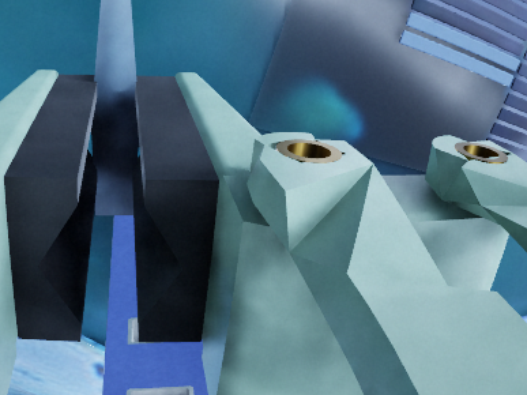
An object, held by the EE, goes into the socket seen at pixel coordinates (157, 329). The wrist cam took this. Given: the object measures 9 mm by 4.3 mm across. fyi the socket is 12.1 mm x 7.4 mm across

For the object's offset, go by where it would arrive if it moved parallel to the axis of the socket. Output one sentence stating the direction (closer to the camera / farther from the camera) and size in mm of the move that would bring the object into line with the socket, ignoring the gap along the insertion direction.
Move it 7.1 mm closer to the camera.
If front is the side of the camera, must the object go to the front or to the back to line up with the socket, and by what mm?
To the front, 7.1 mm.
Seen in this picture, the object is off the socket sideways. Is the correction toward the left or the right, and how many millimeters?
Toward the right, 7.2 mm
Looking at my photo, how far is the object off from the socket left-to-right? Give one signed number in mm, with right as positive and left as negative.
-7.2 mm
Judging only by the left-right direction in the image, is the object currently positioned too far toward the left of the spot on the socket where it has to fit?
Yes
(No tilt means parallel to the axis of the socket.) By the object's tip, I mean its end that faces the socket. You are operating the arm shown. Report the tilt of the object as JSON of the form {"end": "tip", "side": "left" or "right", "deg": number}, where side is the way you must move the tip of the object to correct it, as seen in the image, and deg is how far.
{"end": "tip", "side": "right", "deg": 5.0}
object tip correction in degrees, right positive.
5.0
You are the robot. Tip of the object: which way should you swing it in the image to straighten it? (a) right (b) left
a
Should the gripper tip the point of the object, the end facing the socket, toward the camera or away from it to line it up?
Toward the camera
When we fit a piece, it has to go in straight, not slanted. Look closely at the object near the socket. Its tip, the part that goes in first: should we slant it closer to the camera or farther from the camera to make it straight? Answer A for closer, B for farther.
A
